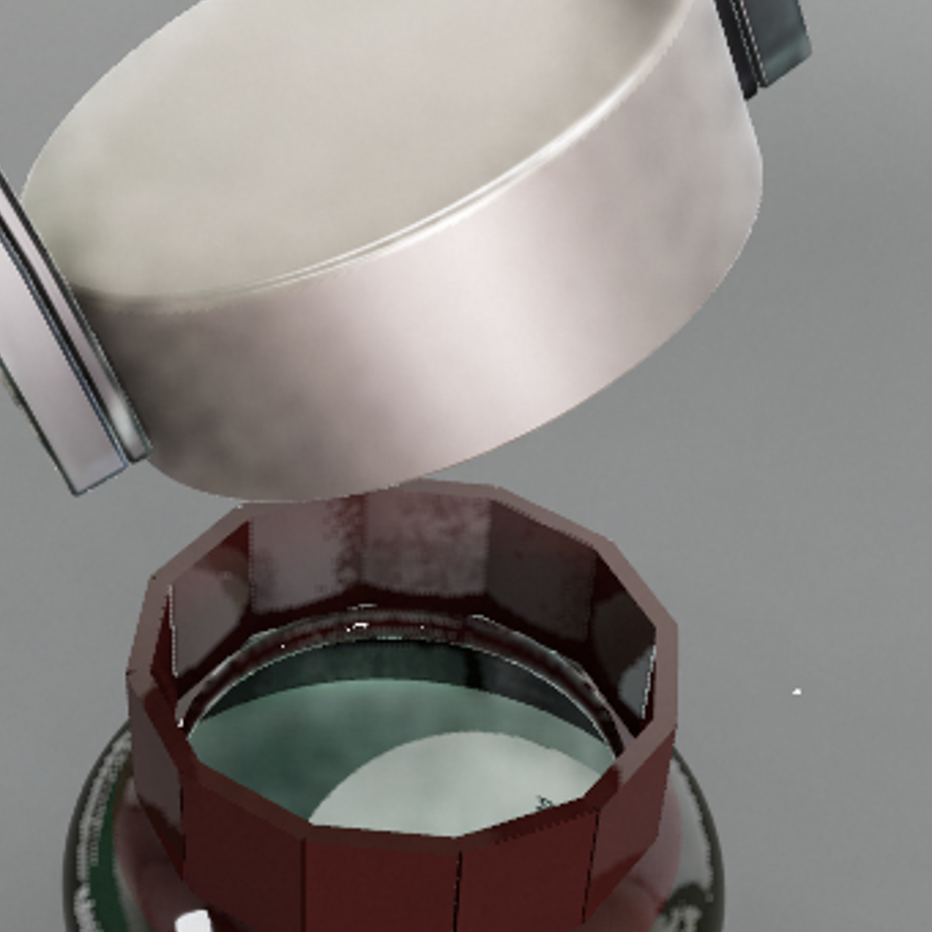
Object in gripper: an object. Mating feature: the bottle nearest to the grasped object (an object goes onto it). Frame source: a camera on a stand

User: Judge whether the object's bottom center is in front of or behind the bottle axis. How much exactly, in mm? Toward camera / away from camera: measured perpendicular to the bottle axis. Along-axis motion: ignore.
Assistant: behind, 11 mm
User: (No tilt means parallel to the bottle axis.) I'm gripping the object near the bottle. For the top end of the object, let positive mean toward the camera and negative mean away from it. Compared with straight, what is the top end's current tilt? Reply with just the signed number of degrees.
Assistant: -3
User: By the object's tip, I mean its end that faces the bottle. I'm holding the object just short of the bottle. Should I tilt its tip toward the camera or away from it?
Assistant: Away from the camera.
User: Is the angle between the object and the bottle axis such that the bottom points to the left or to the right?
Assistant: right
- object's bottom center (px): (432, 276)
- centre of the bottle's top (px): (407, 648)
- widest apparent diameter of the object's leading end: 691 px
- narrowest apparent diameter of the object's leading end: 332 px
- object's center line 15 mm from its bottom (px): (358, 109)
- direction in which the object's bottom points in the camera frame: [0.35, 0.64, 0.68]
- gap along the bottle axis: 30 mm
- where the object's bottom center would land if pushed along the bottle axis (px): (417, 567)
